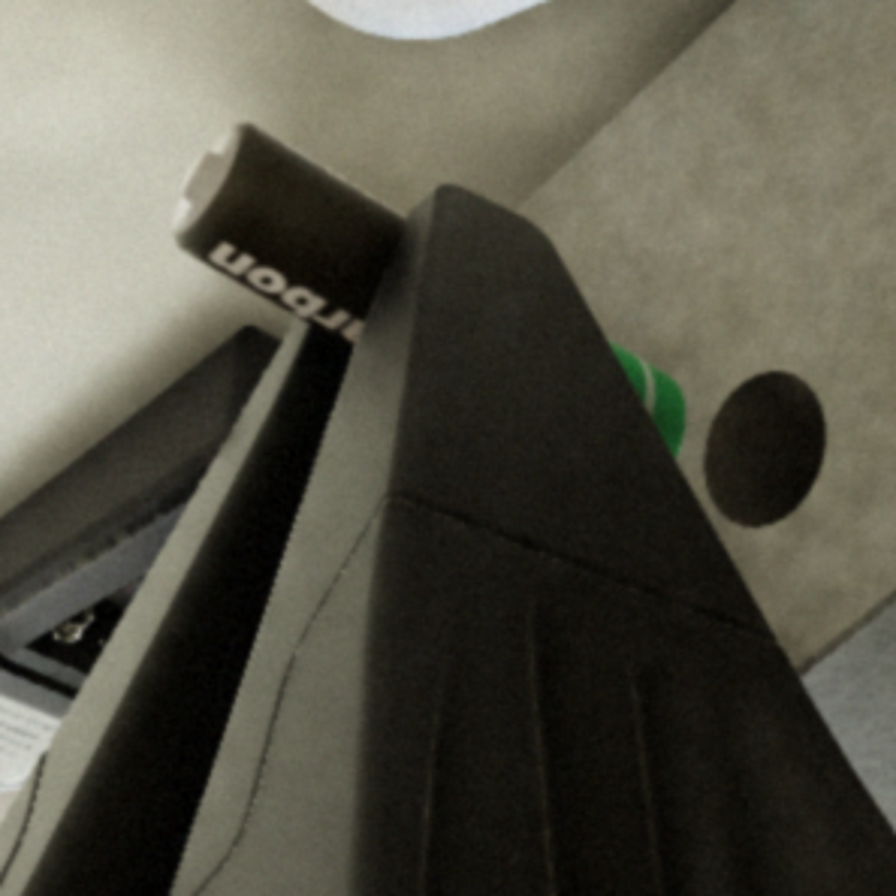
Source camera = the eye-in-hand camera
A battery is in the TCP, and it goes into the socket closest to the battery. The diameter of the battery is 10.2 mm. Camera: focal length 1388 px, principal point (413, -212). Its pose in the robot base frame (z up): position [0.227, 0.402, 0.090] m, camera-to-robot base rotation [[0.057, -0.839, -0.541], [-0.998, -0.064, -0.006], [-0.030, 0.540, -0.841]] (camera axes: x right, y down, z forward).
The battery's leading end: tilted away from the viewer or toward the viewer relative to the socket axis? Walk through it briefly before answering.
If it were straight, the battery would be seen about 48° from end-on
It's seen about 55° from end-on
Its tail end leans 55 - 48 = 7° away from the viewer, so its leading end points toward the viewer
=> Toward

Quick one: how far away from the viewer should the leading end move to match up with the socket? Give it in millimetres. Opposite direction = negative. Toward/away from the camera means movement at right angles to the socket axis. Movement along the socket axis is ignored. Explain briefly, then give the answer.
Leading end at (647, 439), socket at (763, 446)
Gap along the axis ≈ 12.5 mm
Pushed straight in, it lands at (748, 501)
Its miss has a component of 9.3 px toward the viewer
Scale that way ≈ 9.18 px/mm
Offset = 9.3 / 9.18 = 1.0 mm
=> 1.0

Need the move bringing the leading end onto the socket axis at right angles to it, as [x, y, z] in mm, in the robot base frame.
[1.9, -1.6, -3.8]

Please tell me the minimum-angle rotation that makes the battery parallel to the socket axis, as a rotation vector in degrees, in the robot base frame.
[3, -3, -5]

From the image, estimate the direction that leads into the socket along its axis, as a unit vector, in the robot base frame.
[-0.63, -0.78, 0.00]

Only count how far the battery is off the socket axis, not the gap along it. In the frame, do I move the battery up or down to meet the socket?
up

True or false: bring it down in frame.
False

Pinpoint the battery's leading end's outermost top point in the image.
(675, 380)

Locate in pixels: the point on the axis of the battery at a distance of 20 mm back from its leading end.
(454, 325)

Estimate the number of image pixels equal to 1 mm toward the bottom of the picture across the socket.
12.1

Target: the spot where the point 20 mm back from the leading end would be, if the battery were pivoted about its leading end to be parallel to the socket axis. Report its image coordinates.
(469, 330)
